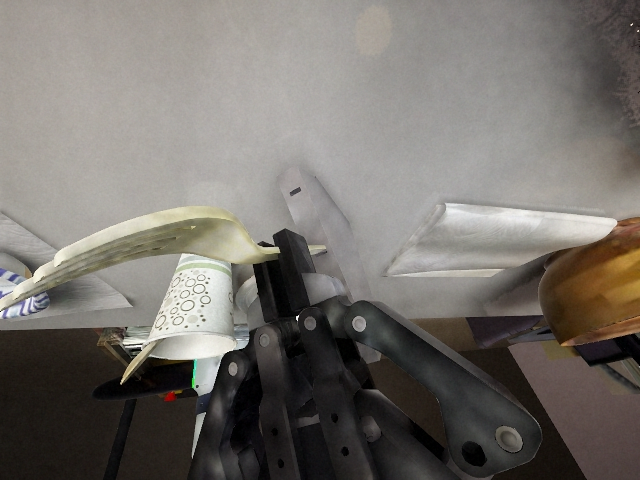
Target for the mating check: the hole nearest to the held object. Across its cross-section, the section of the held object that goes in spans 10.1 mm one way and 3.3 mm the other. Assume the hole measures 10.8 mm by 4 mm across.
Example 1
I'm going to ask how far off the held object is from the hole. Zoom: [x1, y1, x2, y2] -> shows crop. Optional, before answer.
[260, 200, 360, 300]
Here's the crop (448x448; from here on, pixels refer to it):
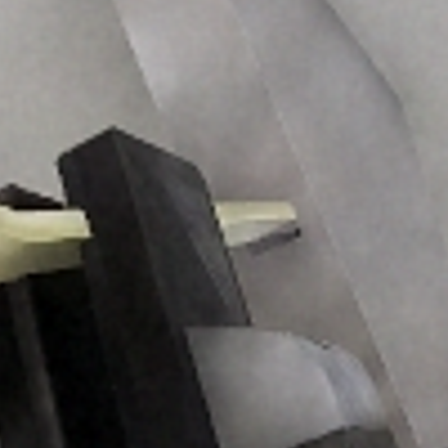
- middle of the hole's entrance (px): (272, 236)
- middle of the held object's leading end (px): (269, 221)
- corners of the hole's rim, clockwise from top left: (242, 237), (294, 214), (302, 235), (250, 258)
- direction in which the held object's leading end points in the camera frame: [0.31, 0.01, 0.95]
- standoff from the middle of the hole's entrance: 12.0 mm
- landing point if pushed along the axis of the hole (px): (292, 219)
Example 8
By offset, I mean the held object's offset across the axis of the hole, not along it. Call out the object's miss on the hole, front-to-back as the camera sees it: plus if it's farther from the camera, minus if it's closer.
-4.1 mm
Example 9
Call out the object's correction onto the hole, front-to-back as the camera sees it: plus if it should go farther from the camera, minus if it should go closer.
+4.1 mm
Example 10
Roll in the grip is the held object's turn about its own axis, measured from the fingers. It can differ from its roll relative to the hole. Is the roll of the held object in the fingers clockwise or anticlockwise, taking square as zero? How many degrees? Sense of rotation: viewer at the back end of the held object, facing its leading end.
2 degrees anticlockwise
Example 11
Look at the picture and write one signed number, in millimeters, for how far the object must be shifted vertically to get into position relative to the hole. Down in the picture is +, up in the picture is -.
+2.6 mm
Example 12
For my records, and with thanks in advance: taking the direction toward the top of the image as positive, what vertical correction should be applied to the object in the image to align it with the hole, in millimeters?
-2.6 mm
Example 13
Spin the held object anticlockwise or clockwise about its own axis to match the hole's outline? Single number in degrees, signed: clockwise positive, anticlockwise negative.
+3
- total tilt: 1 degree
